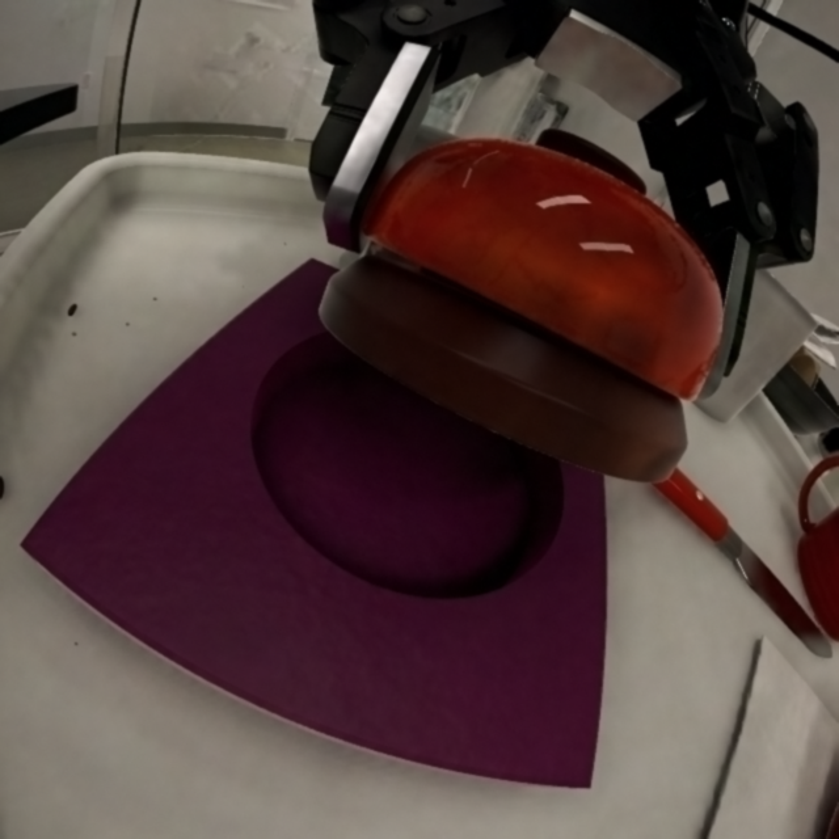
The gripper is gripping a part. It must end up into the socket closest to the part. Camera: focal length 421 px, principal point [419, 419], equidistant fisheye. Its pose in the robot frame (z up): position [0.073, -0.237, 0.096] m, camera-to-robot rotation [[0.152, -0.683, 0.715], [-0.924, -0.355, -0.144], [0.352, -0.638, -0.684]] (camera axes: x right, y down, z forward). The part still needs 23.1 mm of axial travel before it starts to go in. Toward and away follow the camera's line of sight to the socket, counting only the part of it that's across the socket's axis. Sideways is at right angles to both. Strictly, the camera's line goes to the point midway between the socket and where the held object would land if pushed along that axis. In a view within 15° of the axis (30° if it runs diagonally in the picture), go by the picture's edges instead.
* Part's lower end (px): [503, 374]
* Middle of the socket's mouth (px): [423, 433]
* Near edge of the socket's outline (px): [333, 563]
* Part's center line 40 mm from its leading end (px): [586, 184]
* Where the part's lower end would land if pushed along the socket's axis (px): [453, 447]
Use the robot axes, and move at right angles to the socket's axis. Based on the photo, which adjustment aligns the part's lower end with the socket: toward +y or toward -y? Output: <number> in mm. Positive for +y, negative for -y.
+7.4
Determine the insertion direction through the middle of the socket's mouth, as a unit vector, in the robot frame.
[0.00, 0.00, -1.00]
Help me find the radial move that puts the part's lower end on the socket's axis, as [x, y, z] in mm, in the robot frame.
[0.7, 7.4, 0.0]
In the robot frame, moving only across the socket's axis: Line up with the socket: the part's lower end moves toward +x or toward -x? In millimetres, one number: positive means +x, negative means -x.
+0.7
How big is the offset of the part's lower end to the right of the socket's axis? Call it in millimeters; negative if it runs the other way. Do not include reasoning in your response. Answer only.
+7.3
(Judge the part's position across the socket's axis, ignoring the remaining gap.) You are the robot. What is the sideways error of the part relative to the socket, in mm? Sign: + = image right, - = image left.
+7.3 mm
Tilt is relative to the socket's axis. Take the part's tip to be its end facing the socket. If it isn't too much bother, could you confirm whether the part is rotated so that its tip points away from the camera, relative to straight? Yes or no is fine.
No
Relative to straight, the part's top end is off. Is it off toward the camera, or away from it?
away
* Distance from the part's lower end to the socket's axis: 7.4 mm
